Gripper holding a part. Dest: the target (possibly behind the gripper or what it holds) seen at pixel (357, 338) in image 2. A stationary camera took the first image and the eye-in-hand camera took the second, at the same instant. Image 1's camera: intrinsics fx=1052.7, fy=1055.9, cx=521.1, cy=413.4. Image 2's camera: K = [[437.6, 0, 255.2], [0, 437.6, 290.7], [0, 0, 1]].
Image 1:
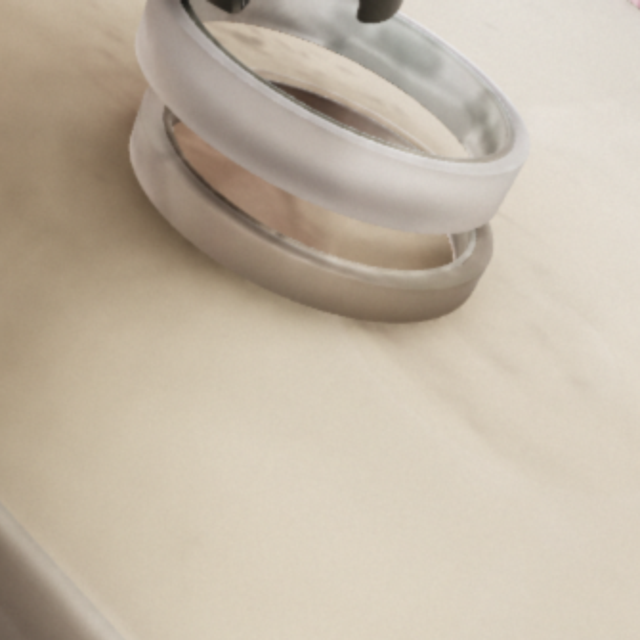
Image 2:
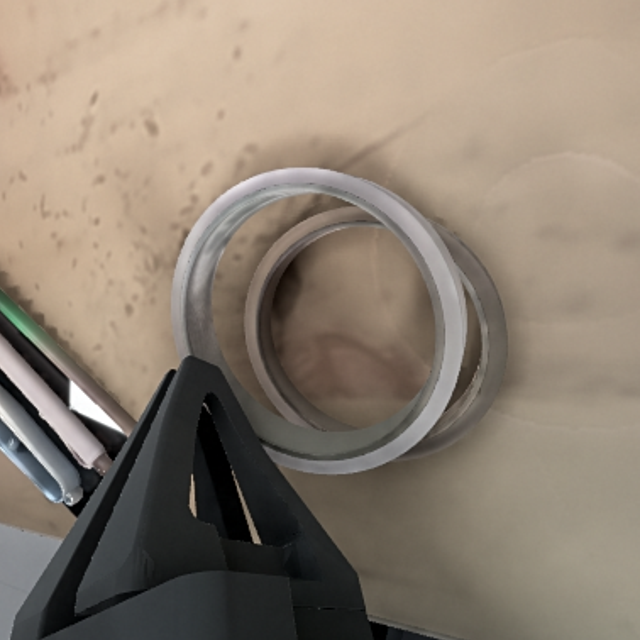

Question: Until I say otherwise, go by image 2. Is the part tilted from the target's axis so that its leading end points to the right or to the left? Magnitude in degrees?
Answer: 0°
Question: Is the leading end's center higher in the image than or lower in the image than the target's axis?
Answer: higher
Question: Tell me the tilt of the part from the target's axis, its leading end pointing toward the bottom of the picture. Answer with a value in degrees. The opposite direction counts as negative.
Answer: 1
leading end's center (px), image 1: [330, 115]
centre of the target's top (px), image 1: [330, 169]
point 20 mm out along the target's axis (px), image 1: [362, 95]
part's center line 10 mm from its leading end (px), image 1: [346, 79]
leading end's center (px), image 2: [312, 316]
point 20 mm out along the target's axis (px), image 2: [338, 356]
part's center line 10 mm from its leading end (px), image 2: [300, 322]
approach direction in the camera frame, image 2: [0.47, -0.16, 0.87]
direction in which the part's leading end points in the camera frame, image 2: [0.48, -0.15, 0.87]
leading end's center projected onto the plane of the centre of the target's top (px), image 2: [318, 312]
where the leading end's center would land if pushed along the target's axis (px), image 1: [322, 135]
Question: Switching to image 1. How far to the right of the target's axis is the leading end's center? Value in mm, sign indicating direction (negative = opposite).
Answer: -4.8
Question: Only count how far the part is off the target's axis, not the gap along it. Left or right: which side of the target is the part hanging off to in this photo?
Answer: left
